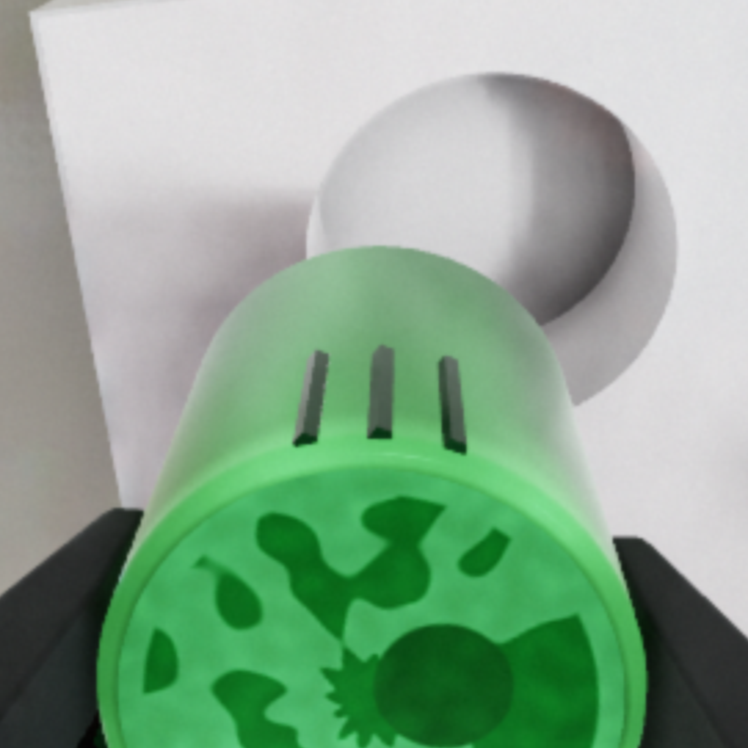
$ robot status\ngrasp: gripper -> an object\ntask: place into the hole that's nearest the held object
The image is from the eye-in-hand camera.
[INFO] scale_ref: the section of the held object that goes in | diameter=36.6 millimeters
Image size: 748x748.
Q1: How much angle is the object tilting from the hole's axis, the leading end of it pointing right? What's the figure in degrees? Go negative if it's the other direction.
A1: 1
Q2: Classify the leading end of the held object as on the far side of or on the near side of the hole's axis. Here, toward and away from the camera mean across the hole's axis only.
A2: Far side
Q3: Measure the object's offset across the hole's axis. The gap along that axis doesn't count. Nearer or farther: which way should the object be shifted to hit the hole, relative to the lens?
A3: Nearer
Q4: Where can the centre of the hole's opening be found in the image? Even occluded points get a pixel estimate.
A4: (491, 255)
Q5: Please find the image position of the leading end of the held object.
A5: (380, 426)
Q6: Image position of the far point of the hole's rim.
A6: (506, 426)
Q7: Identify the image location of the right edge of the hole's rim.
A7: (677, 237)
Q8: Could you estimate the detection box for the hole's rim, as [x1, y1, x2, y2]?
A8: [306, 73, 676, 426]
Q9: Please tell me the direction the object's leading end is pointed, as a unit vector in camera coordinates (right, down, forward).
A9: [0.03, -0.24, 0.97]
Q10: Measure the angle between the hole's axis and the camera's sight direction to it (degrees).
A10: 18
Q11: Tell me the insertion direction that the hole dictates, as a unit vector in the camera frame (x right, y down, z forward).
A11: [0.02, -0.25, 0.97]
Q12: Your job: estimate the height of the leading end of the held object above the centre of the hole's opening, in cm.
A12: 1.94
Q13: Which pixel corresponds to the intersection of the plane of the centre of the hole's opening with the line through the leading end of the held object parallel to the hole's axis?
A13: (380, 353)
